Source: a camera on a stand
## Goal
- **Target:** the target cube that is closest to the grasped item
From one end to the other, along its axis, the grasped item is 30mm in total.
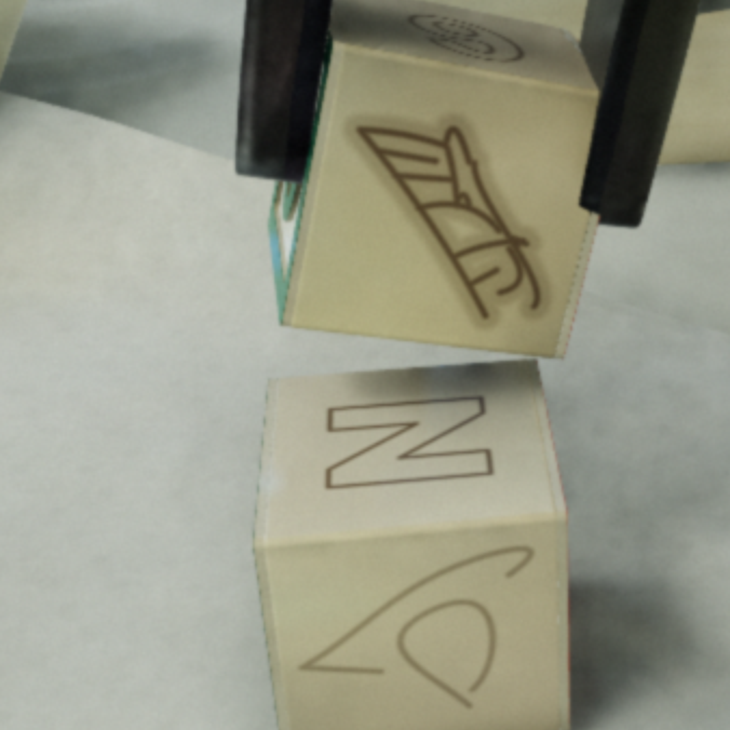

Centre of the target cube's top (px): (408, 440)
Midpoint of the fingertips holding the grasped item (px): (445, 170)
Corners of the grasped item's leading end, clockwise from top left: (267, 224), (511, 258), (562, 362), (280, 329)
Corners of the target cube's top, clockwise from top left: (267, 375), (537, 355), (568, 514), (251, 543)
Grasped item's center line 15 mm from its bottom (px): (435, 164)
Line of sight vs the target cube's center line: 56°
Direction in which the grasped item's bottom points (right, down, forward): [-0.25, 0.91, 0.33]
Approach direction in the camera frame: [-0.02, 0.88, 0.48]
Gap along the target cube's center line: 8 mm
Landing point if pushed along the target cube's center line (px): (412, 347)
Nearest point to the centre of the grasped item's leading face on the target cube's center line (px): (403, 378)
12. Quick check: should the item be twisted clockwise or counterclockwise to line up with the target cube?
clockwise
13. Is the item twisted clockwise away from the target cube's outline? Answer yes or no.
No
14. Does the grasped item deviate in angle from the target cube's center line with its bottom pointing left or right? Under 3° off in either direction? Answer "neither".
Left
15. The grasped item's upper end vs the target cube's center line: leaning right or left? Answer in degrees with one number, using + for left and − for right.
-15
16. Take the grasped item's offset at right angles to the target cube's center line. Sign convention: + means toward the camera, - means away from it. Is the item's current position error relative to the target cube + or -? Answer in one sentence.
The error is -.
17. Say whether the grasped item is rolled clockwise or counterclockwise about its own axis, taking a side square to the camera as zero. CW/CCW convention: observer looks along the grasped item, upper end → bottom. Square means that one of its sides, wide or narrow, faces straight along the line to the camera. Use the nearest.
Counterclockwise
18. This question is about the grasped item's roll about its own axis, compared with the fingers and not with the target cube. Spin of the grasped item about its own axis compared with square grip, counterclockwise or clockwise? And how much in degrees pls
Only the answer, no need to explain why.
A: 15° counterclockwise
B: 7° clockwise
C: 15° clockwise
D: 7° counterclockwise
D
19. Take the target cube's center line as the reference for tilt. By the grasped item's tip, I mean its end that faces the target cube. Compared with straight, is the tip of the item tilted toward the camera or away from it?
The tip is tilted 6° toward the camera.
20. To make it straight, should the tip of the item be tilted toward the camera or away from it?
The tip should be tilted 6° away from the camera.
